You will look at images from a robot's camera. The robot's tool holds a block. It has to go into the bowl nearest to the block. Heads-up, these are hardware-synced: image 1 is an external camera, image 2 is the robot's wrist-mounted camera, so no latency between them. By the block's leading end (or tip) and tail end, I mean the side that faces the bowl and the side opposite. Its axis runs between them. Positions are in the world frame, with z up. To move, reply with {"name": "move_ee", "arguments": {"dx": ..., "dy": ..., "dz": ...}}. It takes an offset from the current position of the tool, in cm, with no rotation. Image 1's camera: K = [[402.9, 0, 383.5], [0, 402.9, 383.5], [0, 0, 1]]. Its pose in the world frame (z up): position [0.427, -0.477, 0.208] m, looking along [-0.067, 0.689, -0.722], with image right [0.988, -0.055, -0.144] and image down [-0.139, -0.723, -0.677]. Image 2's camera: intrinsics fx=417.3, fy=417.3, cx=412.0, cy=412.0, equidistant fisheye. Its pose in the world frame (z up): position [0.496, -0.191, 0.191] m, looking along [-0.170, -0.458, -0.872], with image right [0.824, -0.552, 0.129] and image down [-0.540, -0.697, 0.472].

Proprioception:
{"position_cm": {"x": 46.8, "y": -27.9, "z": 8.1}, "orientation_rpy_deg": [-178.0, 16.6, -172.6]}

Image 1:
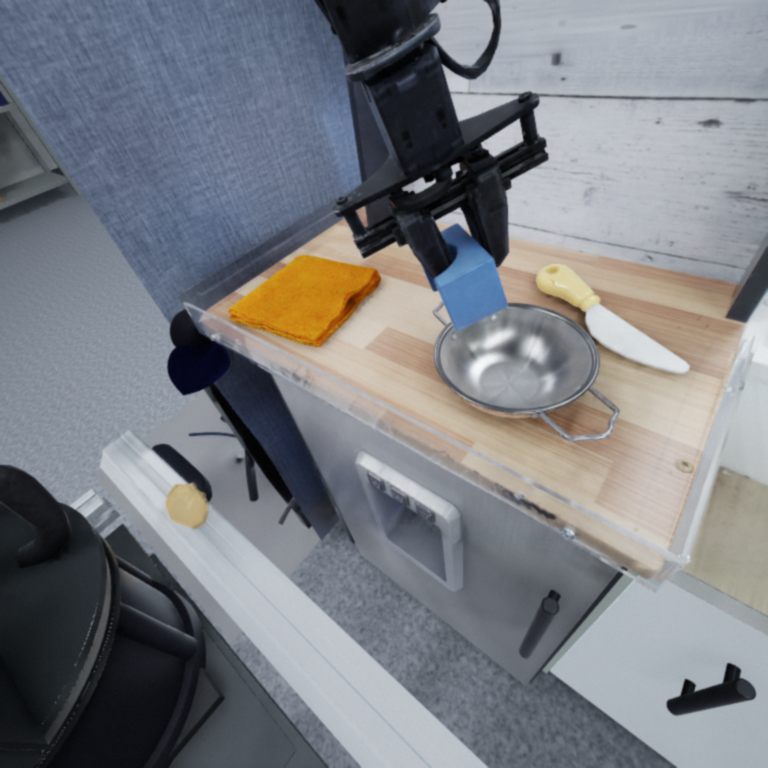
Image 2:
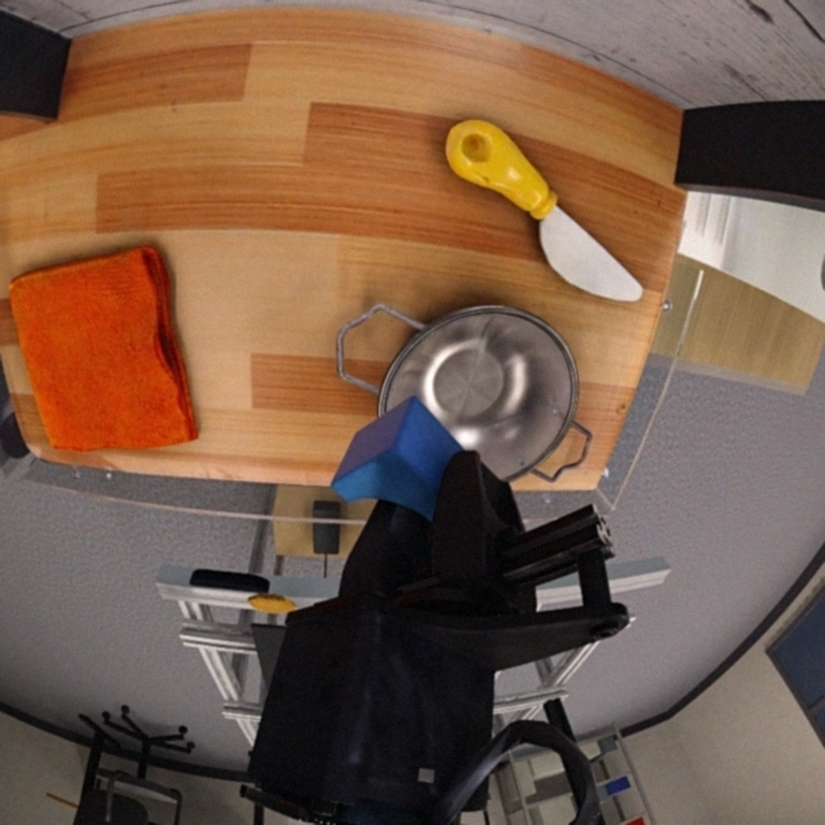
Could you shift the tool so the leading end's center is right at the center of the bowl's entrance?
{"name": "move_ee", "arguments": {"dx": 2.7, "dy": -1.4, "dz": -3.7}}
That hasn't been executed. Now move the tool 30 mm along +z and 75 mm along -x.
{"name": "move_ee", "arguments": {"dx": -7.5, "dy": 0.0, "dz": 3.0}}
